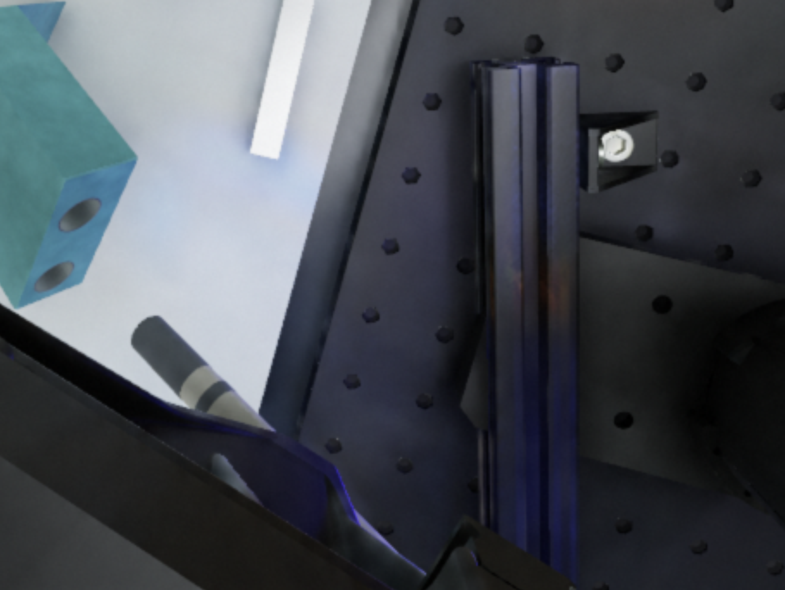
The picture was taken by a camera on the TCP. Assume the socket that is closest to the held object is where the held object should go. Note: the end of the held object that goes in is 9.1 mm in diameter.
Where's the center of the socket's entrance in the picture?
[80, 215]

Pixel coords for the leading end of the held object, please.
[145, 330]

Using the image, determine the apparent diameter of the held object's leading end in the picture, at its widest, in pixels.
41 px

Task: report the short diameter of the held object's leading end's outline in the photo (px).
22 px

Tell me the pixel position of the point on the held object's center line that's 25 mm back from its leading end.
[217, 405]

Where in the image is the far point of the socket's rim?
[85, 223]

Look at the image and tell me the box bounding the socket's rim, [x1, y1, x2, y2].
[60, 199, 99, 230]

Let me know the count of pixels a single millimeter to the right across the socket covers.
4.2

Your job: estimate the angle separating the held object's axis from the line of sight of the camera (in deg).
57.2 degrees

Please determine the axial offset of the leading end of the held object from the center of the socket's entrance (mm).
32.7 mm

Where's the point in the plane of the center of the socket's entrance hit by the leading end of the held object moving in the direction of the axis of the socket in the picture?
[71, 224]

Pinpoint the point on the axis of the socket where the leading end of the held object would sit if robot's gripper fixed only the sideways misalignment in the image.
[154, 320]

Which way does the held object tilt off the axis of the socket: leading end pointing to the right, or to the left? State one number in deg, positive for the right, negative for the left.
-7.7

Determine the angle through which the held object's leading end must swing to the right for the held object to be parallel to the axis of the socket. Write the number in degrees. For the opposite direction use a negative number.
+7.7

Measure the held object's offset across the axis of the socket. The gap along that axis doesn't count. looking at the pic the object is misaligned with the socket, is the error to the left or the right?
to the left

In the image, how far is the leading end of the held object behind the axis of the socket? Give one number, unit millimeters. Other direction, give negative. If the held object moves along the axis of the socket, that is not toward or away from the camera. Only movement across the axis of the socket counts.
+1.8

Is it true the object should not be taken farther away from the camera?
Yes

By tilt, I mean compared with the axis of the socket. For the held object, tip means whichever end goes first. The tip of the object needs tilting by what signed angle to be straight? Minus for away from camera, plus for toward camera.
+16.0°

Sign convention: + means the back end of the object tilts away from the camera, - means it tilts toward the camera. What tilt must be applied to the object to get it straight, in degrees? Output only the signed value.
+16.0
